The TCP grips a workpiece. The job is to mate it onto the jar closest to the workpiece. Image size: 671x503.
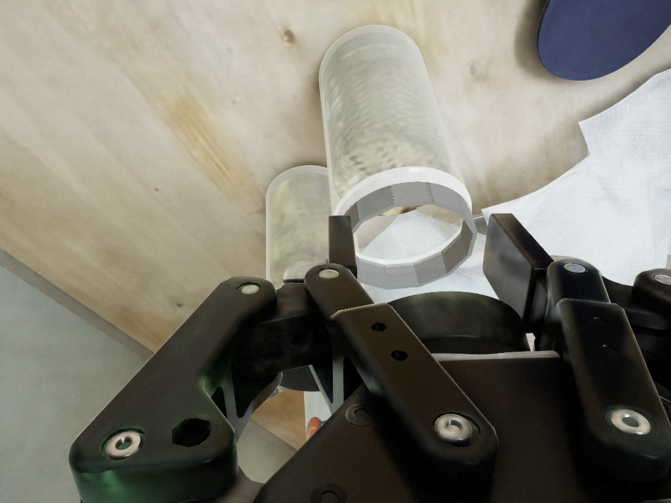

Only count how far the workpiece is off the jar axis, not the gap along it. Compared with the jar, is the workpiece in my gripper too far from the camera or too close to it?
It's too far from the camera.
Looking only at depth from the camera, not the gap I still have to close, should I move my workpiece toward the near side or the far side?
Toward the near side.
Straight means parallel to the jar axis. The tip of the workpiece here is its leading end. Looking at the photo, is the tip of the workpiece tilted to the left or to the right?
To the right.
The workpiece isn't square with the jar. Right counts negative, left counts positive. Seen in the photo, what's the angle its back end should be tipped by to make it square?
-4°
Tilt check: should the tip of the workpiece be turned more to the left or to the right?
left
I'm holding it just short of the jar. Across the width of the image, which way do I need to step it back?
To the left.
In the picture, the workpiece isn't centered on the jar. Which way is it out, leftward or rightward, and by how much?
Rightward, 0.8 mm
